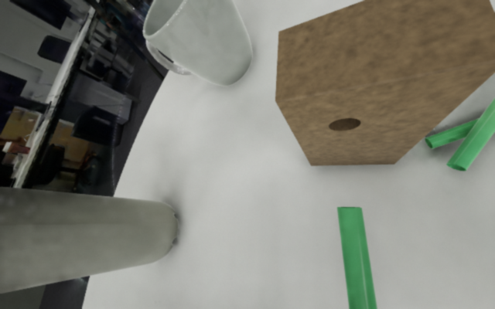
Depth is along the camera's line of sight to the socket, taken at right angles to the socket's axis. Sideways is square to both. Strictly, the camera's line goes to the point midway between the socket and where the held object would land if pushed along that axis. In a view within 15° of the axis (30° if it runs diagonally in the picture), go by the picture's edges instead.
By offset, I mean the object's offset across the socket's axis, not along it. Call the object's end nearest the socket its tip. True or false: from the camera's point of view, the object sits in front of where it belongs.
True

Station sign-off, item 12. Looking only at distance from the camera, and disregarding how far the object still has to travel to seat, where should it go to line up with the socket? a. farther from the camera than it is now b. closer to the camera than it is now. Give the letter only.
a

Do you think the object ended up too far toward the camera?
Yes

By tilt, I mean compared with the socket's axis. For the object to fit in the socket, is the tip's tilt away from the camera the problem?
No

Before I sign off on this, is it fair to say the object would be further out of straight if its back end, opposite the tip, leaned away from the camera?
Yes

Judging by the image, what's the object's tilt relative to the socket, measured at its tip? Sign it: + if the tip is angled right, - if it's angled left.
-3°

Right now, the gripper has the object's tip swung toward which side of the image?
Left

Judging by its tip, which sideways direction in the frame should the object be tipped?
Right
